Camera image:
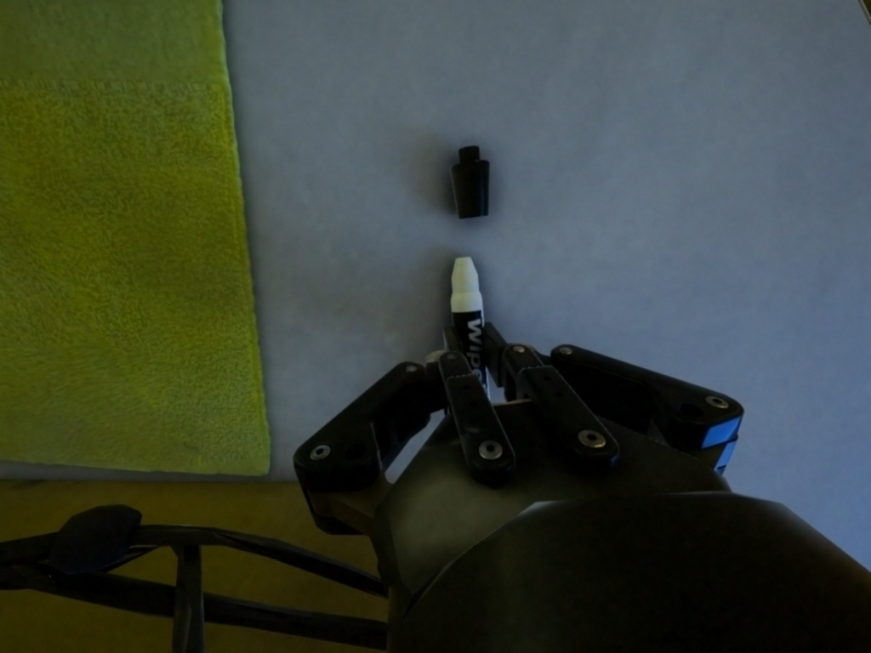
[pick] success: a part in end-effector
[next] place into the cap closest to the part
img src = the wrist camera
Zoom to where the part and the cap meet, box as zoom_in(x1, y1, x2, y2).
zoom_in(380, 190, 530, 340)
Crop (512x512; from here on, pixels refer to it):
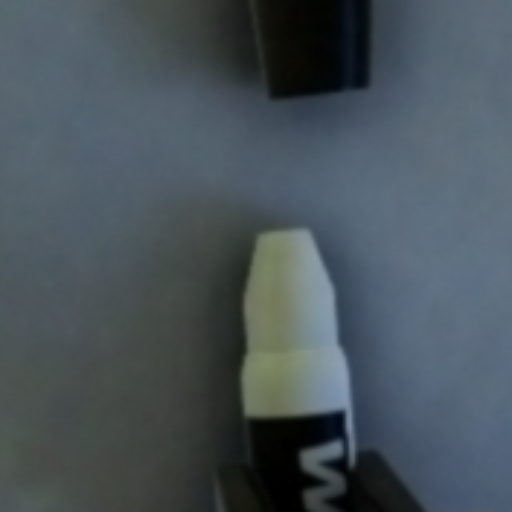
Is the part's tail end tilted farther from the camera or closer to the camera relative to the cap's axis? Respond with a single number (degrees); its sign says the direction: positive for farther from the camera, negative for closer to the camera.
-12
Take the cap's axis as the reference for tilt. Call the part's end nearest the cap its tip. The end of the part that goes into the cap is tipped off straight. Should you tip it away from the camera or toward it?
toward
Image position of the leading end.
x=283, y=232
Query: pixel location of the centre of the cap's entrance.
x=318, y=92
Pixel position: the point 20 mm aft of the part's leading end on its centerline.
x=293, y=358
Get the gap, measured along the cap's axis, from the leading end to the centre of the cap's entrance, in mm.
20.3
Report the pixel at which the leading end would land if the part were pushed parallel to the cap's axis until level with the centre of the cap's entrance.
x=272, y=98
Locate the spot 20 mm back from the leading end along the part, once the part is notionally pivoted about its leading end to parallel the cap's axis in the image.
x=294, y=354
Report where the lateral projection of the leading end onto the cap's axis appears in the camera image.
x=328, y=231
